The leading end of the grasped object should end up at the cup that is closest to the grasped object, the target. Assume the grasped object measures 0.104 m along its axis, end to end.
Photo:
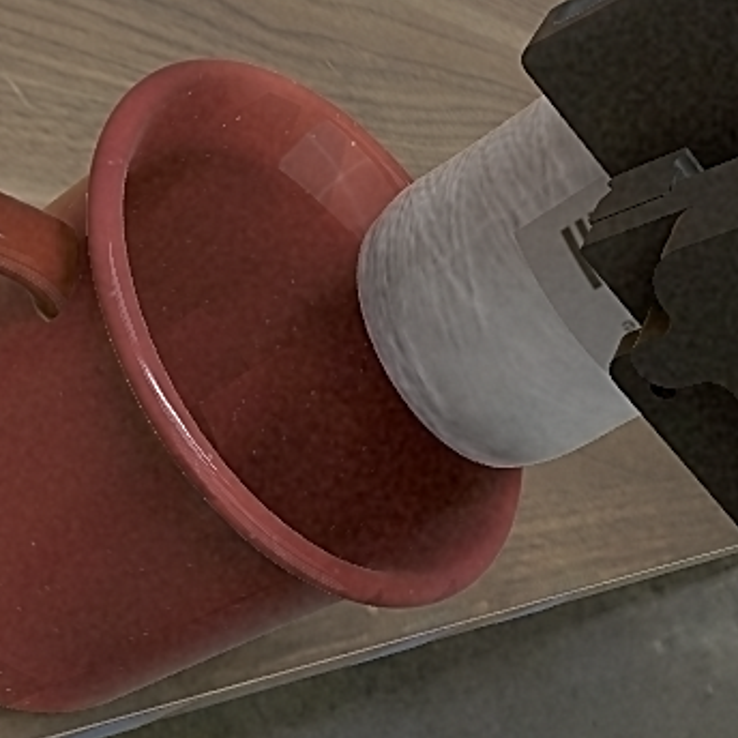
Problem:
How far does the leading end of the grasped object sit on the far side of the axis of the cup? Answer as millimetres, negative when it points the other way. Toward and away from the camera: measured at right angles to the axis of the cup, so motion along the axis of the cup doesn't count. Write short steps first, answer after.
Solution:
Leading end at (435, 349), cup at (345, 312)
Gap along the axis ≈ 5.1 mm
Pushed straight in, it lands at (412, 362)
Its miss has a component of 33.3 px away from the camera
Scale that way ≈ 3.33 px/mm
Offset = 33.3 / 3.33 = 10.0 mm
Final answer: 10.0
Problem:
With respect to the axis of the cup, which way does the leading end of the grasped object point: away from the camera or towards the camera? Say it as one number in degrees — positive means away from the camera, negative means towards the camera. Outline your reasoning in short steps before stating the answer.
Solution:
If it were straight, the grasped object would be seen about 59° from end-on
It's seen about 63° from end-on
Its tail end leans 63 - 59 = 4° away from the camera, so its leading end points towards the camera
Final answer: -4
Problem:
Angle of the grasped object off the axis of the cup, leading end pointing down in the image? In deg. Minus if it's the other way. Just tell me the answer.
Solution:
1
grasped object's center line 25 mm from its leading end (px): (559, 276)
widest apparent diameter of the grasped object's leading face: 255 px
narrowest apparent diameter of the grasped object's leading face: 114 px
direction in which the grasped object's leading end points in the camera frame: [-0.79, 0.48, 0.39]
